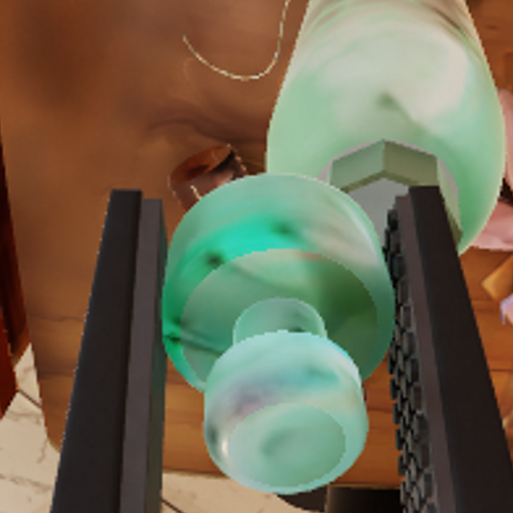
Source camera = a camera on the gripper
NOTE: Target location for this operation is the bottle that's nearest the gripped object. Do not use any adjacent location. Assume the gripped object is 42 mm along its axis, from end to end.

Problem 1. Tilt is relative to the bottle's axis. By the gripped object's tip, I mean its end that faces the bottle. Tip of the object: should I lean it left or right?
Right.
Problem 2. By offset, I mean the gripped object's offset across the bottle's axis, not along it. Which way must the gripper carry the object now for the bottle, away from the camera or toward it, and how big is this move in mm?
Away from the camera, 7.3 mm.
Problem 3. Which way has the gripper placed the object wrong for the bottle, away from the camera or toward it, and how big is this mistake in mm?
Toward the camera, 7.3 mm.
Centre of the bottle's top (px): (385, 238)
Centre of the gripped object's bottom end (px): (274, 267)
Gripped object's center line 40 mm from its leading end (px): (286, 435)
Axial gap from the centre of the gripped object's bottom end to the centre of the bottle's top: 26.3 mm
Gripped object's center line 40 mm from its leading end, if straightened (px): (233, 434)
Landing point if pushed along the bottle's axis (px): (291, 193)
